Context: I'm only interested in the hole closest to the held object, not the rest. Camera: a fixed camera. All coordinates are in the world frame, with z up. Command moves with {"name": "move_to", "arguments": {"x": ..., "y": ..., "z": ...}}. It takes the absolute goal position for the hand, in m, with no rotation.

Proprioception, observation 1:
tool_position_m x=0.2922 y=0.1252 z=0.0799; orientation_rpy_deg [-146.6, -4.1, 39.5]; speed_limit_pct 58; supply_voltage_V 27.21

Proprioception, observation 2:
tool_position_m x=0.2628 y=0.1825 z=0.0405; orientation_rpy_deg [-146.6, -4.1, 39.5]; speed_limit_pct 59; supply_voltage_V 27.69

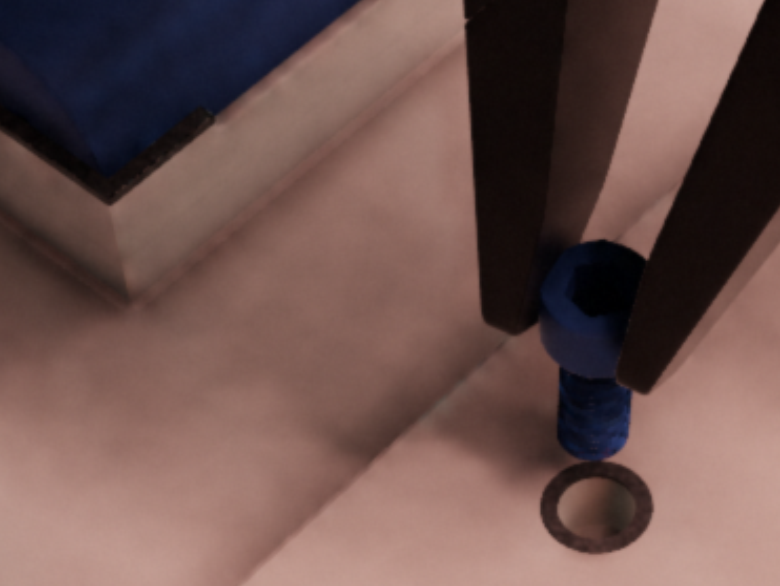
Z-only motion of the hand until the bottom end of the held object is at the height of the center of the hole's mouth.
{"name": "move_to", "arguments": {"x": 0.2628, "y": 0.1825, "z": 0.0365}}
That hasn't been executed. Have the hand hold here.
{"name": "move_to", "arguments": {"x": 0.2628, "y": 0.1825, "z": 0.0405}}
